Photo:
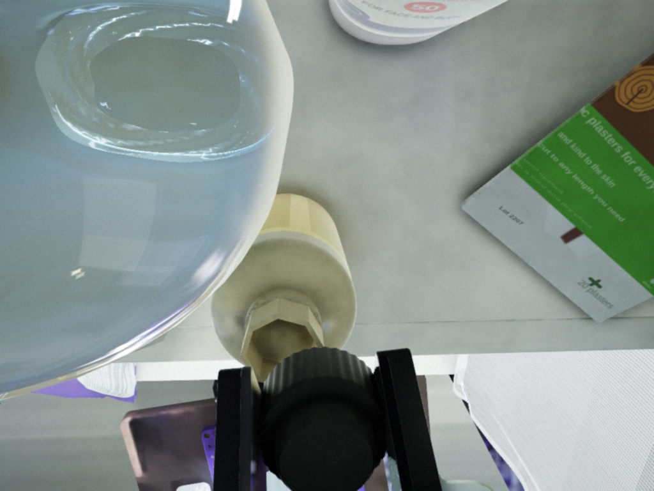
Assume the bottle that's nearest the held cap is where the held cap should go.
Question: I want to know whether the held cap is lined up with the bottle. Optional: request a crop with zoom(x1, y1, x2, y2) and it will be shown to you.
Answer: zoom(180, 210, 450, 480)
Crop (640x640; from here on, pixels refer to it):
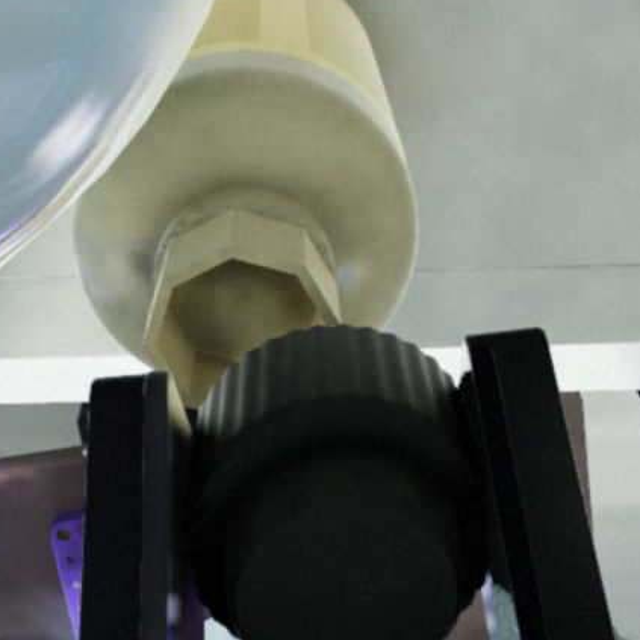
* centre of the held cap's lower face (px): (333, 451)
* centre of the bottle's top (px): (241, 336)
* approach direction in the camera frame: [-0.06, -0.29, 0.95]
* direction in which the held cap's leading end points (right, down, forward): [-0.06, -0.26, 0.96]
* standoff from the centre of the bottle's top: 21.1 mm
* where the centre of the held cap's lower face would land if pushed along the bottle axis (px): (324, 341)

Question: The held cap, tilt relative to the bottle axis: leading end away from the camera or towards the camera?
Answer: away

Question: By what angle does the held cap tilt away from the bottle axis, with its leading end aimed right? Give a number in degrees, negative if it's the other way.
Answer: -0.1

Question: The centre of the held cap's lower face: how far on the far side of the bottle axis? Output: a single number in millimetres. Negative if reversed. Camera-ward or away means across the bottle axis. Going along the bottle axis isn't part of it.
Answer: +0.8

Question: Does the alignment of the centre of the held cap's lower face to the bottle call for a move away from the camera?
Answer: no

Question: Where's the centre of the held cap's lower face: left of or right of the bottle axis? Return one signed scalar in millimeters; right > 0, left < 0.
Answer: +9.3

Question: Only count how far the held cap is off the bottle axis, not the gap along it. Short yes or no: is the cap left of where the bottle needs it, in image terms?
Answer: No
